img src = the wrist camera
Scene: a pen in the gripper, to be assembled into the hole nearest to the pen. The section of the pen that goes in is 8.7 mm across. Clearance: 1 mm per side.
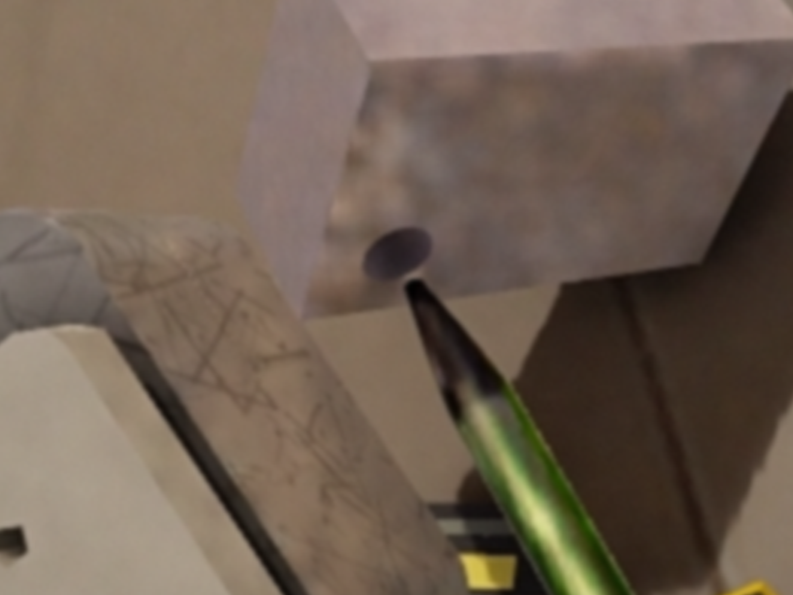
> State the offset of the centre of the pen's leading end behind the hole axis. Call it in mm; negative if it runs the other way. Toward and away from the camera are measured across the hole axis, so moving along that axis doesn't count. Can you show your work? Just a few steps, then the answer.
Leading end at [409, 278], hole at [397, 254]
Gap along the axis ≈ 4.7 mm
Pushed straight in, it lands at [396, 255]
Its miss has a component of 1.0 px away from the viewer
Scale that way ≈ 4.19 px/mm
Offset = 1.0 / 4.19 = 0.2 mm
Answer: 0.2
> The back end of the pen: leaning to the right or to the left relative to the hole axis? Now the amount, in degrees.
Right, 1 deg
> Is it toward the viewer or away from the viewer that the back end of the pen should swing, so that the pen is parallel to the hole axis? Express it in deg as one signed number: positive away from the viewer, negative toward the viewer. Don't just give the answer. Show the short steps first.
Leading end at [409, 278]
30 mm back along its center line: [510, 452]
If it were straight, that would be at [497, 438]
The difference has a component of 22.9 px away from the viewer
At about 3.63 px/mm, that's 22.9 / 3.63 = 6.3 mm
Its back end leans asin(6.3 / 30) = 12° that way, so its leading end points toward the viewer
Answer: -12
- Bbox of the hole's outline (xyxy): [361, 227, 433, 280]
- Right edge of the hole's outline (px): [431, 236]
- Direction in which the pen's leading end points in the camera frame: [-0.51, -0.80, 0.31]
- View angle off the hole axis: 53 deg
